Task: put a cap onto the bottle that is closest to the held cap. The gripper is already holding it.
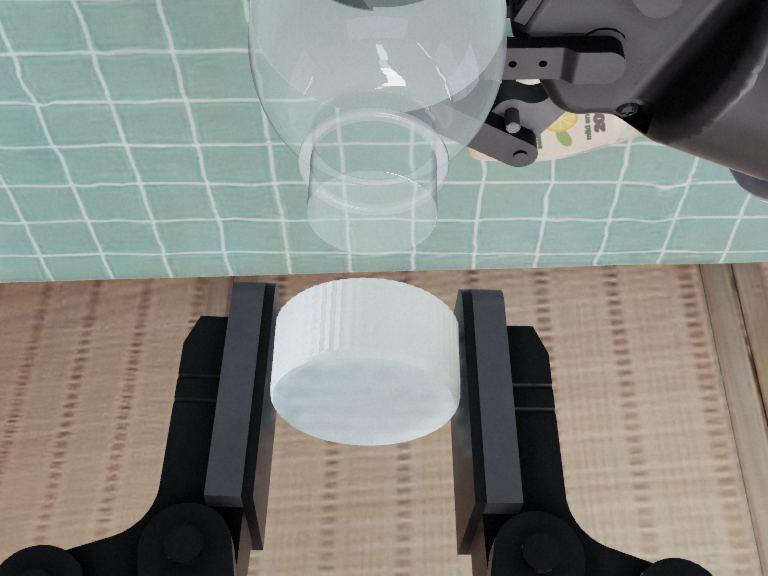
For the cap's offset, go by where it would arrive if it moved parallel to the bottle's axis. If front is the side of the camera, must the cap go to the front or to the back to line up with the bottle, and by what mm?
To the back, 12.1 mm.
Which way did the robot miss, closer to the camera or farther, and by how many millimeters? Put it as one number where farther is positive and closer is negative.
-12.1 mm
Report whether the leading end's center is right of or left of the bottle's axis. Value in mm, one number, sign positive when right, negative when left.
-0.3
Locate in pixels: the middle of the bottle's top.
(372, 216)
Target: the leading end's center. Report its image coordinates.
(367, 331)
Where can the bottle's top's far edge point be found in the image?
(371, 256)
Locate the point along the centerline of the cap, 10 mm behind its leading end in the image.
(365, 384)
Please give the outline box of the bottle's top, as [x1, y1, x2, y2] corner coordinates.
[305, 171, 437, 255]
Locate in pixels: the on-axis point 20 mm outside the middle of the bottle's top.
(370, 299)
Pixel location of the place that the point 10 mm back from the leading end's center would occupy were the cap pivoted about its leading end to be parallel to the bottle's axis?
(365, 384)
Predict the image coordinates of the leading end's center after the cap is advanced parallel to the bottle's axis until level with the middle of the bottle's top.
(371, 174)
